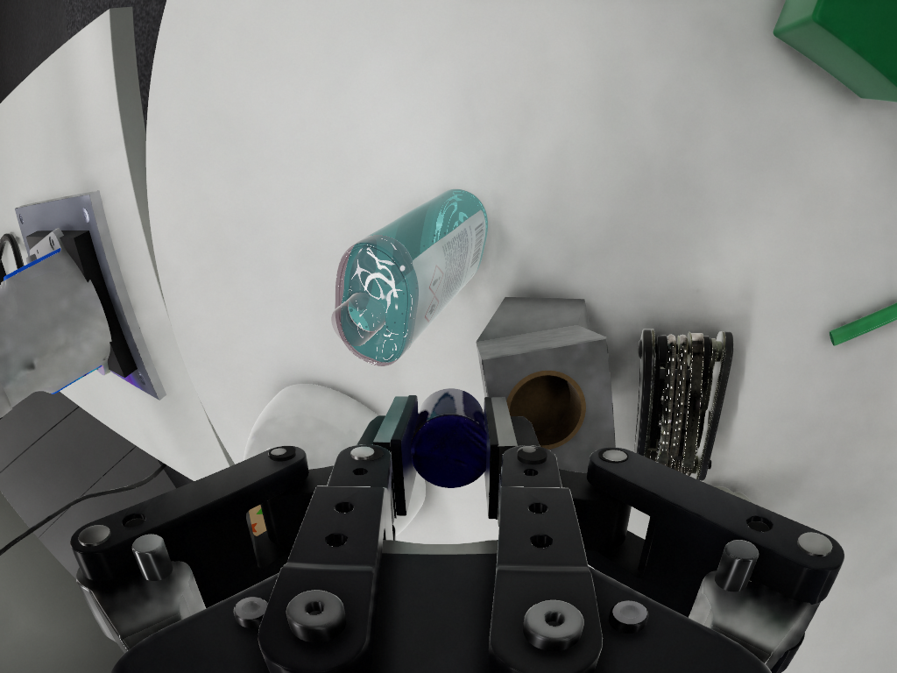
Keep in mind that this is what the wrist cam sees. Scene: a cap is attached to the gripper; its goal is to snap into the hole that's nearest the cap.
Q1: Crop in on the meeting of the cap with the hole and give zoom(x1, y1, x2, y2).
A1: zoom(220, 180, 670, 630)
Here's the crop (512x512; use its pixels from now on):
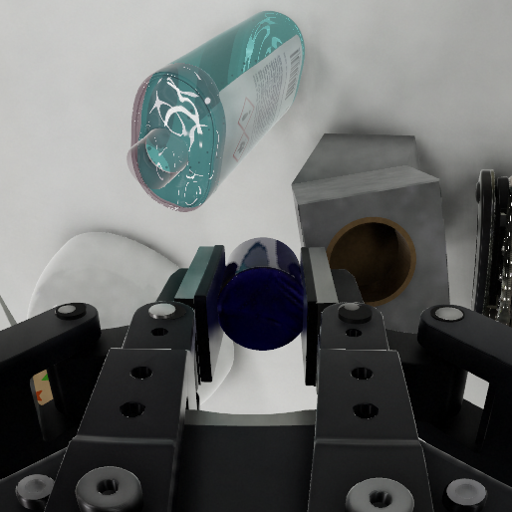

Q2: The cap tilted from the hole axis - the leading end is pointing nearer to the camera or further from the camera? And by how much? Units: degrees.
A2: 3° nearer

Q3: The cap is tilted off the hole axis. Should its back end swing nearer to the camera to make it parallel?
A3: yes
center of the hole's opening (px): (370, 263)
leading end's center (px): (262, 272)
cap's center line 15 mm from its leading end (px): (262, 292)
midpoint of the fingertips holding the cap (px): (265, 277)
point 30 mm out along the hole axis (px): (393, 297)
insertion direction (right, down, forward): [0.01, -0.13, 0.99]
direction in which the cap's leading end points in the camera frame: [0.01, -0.18, 0.98]
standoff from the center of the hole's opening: 8 mm
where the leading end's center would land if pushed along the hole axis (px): (263, 264)
